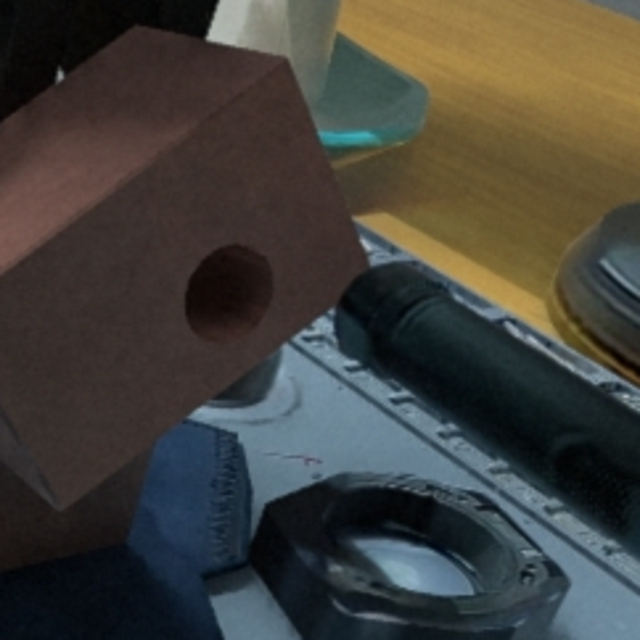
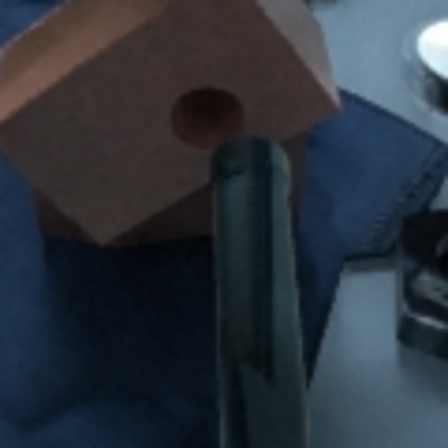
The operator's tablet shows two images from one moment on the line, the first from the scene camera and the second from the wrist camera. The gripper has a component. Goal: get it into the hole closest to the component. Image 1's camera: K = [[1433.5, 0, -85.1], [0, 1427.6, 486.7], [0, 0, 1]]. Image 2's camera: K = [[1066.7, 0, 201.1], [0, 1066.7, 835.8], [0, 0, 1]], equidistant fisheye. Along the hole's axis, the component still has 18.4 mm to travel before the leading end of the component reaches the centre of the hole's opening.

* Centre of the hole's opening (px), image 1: (229, 294)
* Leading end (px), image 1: (374, 307)
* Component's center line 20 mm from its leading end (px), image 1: (504, 394)
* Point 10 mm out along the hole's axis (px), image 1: (280, 319)
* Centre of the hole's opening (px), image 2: (208, 118)
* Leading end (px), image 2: (248, 160)
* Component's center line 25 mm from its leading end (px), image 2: (256, 283)
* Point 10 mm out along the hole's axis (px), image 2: (209, 150)
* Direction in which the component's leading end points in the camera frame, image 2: [-0.02, -0.97, 0.23]
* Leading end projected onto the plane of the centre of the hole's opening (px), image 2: (242, 100)
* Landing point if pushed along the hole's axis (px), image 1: (272, 263)

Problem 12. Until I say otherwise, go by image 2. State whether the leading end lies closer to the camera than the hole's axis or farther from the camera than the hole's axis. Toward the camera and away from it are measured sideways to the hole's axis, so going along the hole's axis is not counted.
Closer

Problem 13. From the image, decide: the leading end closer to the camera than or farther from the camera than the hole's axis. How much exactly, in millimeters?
3.2 mm closer

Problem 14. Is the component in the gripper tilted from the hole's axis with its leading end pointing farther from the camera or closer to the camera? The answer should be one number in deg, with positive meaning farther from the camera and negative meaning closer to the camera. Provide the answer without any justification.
-7.9

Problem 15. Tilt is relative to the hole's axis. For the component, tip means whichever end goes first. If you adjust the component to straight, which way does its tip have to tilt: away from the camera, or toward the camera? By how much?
Away from the camera, 7.9 degrees

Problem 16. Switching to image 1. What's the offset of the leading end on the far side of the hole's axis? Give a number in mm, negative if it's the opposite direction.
3.6

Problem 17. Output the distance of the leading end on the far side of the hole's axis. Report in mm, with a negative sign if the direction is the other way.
3.6
